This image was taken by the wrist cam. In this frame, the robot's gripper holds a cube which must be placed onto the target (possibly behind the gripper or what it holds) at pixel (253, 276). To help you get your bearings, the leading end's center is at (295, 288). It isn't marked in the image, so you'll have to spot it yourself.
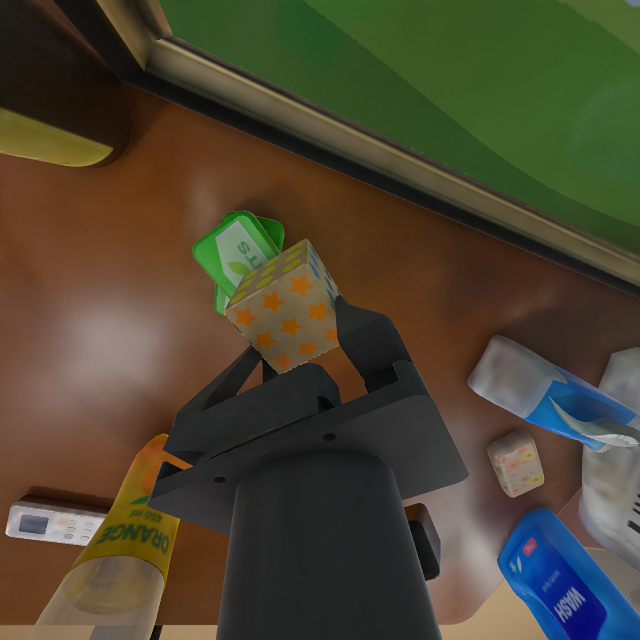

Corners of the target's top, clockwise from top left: (186, 249), (245, 206), (311, 300), (260, 335)
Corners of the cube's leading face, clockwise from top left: (242, 276), (306, 236), (344, 299), (285, 330)
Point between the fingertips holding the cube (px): (303, 322)
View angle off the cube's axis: 24°
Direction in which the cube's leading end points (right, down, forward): [-0.03, -0.50, 0.87]
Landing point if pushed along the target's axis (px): (294, 284)

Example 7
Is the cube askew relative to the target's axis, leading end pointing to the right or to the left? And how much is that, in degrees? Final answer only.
6° right

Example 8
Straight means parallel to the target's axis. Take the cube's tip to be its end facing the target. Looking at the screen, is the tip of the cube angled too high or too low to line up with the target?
Too high

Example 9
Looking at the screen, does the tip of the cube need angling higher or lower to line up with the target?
Lower

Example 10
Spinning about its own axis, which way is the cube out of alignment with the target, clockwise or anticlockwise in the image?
It's out clockwise.

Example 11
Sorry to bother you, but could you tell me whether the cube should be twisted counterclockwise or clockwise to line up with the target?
Counterclockwise

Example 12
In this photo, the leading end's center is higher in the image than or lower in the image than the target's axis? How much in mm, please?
7.0 mm lower

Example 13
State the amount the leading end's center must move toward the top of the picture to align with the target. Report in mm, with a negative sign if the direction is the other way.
7.0
